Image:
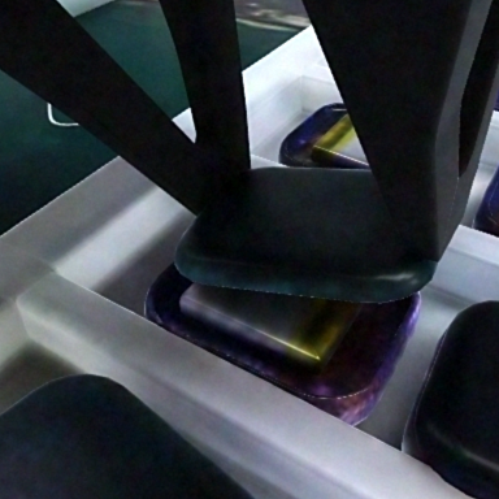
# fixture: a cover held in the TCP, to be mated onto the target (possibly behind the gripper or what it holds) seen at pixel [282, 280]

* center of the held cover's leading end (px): (312, 228)
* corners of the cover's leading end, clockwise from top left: (236, 174), (451, 183), (429, 311), (154, 279)
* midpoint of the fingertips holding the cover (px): (322, 223)
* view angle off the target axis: 45°
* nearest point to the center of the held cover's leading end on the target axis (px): (283, 250)
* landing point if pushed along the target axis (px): (310, 257)

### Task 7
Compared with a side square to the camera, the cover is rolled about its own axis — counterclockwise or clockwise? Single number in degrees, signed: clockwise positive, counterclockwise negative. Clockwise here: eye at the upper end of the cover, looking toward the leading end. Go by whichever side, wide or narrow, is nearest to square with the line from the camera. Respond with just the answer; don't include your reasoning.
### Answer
+19

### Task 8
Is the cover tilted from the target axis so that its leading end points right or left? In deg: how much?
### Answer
right, 8°

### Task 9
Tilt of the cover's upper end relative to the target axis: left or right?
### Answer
left

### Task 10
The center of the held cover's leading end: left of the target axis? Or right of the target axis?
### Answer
right

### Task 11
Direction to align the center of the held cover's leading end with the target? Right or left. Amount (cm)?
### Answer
left, 0.51 cm

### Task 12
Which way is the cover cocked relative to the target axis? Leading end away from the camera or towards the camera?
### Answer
towards

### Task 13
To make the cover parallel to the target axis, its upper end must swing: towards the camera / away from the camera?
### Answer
towards

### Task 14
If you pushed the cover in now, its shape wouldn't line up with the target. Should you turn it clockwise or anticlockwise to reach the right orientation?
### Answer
Turn it clockwise.

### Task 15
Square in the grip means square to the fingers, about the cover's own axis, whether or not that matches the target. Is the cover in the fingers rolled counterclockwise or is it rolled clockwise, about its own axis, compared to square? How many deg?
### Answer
counterclockwise, 15°

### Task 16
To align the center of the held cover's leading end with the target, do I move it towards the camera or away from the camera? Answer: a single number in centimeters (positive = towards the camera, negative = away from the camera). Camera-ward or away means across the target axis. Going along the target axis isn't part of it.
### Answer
+0.67

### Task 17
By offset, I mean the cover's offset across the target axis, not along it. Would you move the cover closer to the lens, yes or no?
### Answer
Yes
